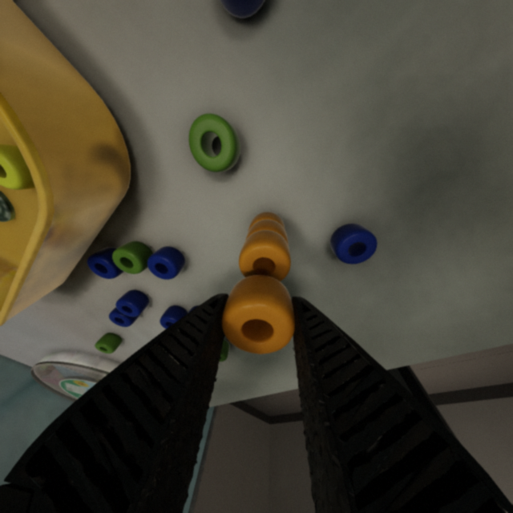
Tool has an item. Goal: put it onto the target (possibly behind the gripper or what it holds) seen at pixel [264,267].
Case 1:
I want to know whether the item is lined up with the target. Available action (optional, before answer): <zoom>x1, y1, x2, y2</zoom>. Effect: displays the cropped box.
<zoom>160, 220, 320, 380</zoom>
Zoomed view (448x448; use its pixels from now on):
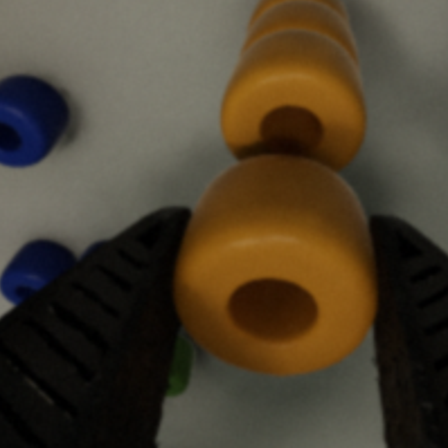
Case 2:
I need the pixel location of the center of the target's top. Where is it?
[291, 133]
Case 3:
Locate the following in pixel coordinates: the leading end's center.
[280, 217]
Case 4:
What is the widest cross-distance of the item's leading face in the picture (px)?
159
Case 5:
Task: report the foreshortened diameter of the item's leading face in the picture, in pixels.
126
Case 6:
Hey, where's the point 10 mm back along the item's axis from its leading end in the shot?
[276, 261]
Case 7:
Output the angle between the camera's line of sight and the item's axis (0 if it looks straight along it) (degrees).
39
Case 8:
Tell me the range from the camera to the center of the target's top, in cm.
8.1 cm
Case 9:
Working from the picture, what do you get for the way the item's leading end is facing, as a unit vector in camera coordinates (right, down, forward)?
[0.07, -0.41, 0.91]
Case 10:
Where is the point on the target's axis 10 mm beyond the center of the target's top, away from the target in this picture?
[287, 169]
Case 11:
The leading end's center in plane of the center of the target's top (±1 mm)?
no
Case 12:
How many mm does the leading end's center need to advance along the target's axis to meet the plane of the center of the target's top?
12.9 mm
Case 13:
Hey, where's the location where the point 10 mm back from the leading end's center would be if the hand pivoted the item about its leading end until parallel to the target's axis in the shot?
[275, 267]
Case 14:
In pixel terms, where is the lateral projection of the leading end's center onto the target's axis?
[286, 181]
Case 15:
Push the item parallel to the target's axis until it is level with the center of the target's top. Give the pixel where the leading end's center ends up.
[285, 168]
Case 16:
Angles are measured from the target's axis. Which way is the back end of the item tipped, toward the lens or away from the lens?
Toward the lens
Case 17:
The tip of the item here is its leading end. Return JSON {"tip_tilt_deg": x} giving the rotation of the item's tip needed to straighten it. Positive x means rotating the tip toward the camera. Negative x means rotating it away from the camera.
{"tip_tilt_deg": 7}
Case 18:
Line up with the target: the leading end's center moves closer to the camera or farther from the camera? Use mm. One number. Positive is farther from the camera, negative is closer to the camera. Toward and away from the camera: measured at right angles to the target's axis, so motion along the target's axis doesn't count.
-8.2
